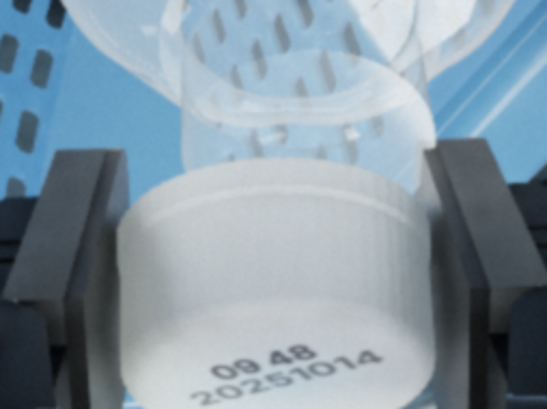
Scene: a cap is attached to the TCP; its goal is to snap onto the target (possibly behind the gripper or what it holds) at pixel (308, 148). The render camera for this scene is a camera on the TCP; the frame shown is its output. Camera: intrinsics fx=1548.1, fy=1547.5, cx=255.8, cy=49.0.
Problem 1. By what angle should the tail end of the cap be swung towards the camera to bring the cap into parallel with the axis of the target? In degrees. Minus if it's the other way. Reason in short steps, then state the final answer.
If it were straight, the cap would be seen about 46° from end-on
It's seen about 61° from end-on
Its tail end leans 61 - 46 = 15° farther from the camera, so its leading end points closer to the camera
Final answer: 15

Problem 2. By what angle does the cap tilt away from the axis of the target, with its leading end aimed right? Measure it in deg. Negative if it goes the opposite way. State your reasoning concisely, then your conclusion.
Leading end at [273, 239]
10 mm back along its center line: [276, 333]
If it were straight, that would be at [276, 317]
The difference has a component of 1.1 px left
At about 10.77 px/mm, that's 1.1 / 10.77 = 0.1 mm
Its tail end leans asin(0.1 / 10) = 1° that way, so its leading end points right
Final answer: 1

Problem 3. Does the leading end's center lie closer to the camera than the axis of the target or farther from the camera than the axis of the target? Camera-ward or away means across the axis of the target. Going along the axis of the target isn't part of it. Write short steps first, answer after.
Leading end at [273, 239], target at [308, 148]
Gap along the axis ≈ 5.7 mm
Pushed straight on, it lands at [271, 197]
Its miss has a component of 46.9 px farther from the camera
Scale that way ≈ 7.35 px/mm
Offset = 46.9 / 7.35 = 6.4 mm
Final answer: farther
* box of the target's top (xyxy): [181, 49, 435, 237]
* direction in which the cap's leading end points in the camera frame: [-0.03, -0.81, 0.59]
